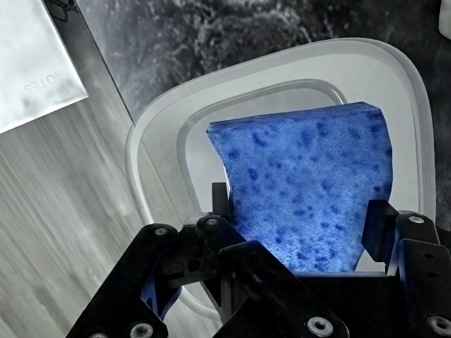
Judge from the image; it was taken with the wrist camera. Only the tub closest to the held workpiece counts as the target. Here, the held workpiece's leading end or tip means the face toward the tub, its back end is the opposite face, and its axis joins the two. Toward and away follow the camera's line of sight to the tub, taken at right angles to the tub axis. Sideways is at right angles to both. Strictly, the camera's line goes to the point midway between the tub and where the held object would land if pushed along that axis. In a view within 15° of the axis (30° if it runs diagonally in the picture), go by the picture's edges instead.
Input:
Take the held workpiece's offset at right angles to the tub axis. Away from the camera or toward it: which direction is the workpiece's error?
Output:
Toward the camera.

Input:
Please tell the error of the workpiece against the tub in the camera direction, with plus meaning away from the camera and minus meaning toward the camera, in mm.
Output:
-8.1 mm

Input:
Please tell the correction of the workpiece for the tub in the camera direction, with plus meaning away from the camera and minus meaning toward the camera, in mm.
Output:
+8.1 mm
